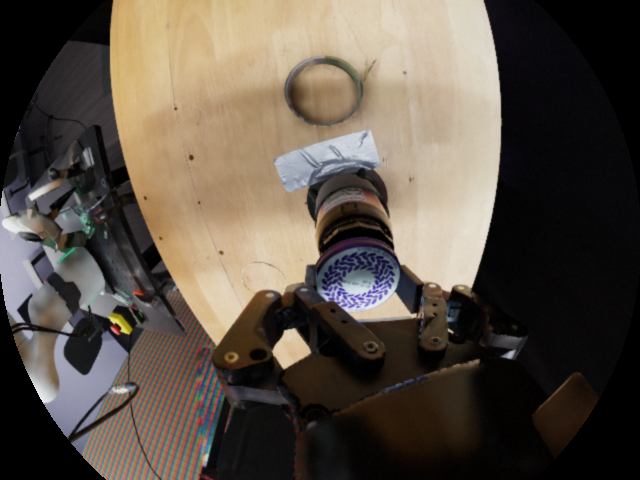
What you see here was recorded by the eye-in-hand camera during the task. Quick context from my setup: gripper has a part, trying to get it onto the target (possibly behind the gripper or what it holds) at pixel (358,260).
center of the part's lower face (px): [357, 275]
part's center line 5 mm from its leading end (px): [358, 279]
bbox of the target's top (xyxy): [320, 226, 395, 288]
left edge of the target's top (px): [320, 265]
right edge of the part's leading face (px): [399, 266]
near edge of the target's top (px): [353, 226]
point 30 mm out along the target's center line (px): [362, 286]
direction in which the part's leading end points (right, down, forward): [-0.02, -0.49, 0.87]
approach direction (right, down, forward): [0.05, -0.50, 0.86]
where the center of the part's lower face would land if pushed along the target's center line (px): [355, 266]
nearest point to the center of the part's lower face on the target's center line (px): [359, 268]

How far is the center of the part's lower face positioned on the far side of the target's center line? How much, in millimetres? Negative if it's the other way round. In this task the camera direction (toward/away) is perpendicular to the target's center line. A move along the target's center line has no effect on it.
+5.9

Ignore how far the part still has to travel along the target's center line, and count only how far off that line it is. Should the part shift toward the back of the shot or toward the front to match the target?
Toward the front

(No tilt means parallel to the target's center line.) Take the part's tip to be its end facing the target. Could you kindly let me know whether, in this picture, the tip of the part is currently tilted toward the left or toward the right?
The tip is tilted toward the left.

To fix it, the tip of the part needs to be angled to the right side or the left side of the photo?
It needs to be angled to the right side.
